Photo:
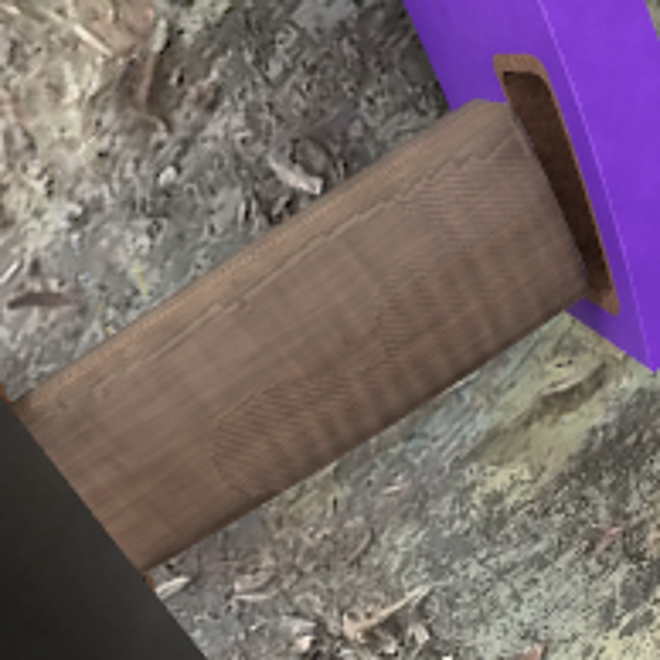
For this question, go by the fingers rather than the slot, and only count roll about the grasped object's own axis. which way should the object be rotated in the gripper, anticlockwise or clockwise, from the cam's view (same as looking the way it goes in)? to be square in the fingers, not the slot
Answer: anticlockwise
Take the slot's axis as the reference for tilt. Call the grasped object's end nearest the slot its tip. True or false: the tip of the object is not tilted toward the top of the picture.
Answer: False
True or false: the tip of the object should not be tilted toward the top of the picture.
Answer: True
